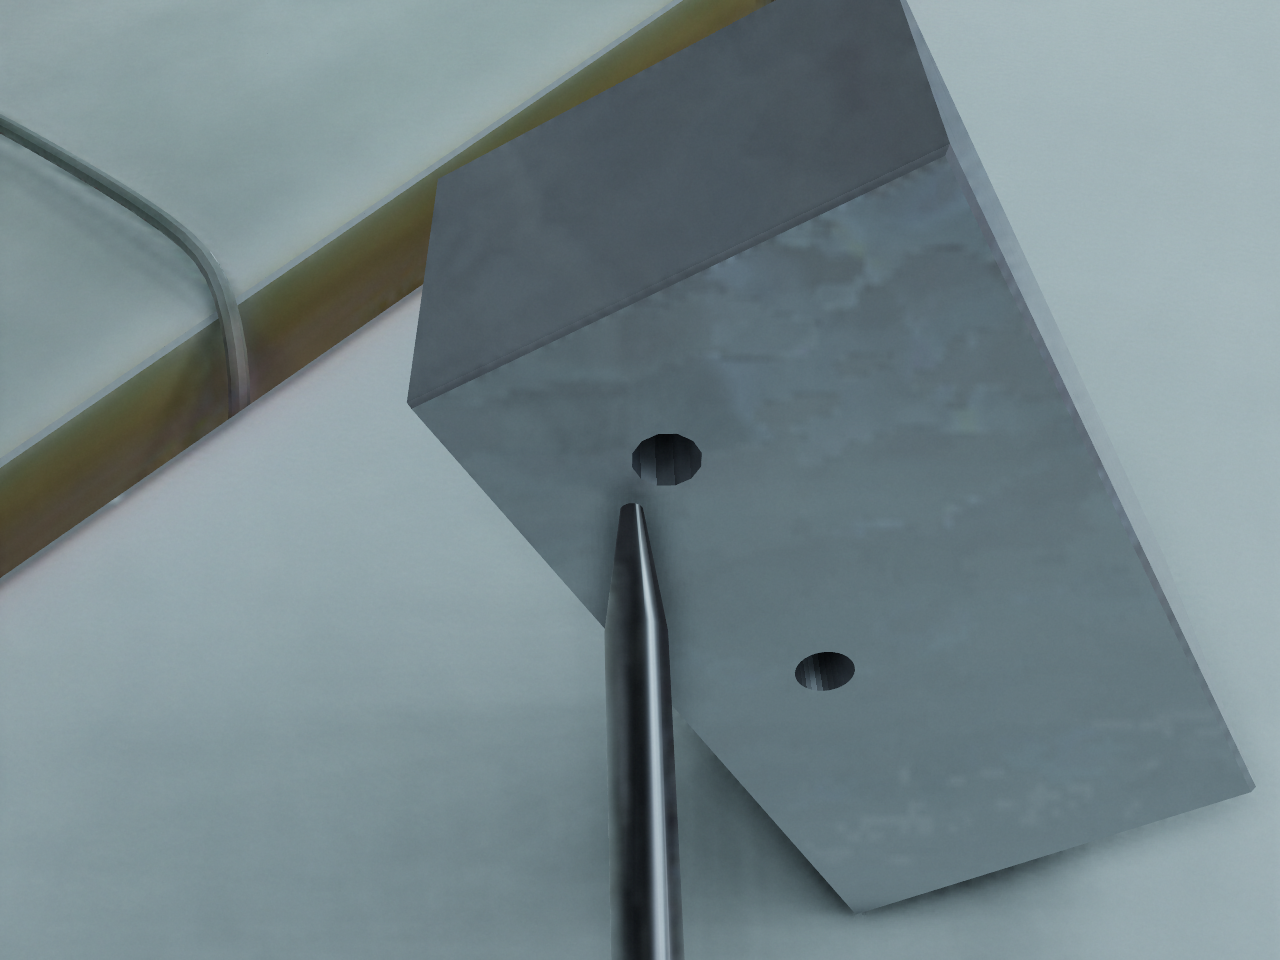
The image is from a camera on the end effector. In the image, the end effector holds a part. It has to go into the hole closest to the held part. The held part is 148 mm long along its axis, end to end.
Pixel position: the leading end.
[631, 509]
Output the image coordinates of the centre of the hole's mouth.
[666, 460]
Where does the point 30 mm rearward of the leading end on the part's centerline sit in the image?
[644, 883]
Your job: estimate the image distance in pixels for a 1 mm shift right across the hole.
13.1
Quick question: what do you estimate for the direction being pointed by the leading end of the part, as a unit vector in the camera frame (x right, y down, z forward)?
[-0.03, -0.80, 0.59]
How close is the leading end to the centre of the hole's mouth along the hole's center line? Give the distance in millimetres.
1.4 mm
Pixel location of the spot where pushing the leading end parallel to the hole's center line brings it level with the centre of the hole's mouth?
[631, 497]
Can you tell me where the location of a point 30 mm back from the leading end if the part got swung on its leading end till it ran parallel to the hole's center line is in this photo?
[642, 840]
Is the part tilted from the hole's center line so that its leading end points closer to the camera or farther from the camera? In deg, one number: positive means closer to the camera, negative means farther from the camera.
11
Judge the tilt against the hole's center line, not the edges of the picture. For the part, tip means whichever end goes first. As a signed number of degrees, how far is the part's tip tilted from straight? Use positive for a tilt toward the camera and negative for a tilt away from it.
+11°
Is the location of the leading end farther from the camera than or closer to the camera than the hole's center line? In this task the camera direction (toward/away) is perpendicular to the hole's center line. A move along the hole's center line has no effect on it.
Farther
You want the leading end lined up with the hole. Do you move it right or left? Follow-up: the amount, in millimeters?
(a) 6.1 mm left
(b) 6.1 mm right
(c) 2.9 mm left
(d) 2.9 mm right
d
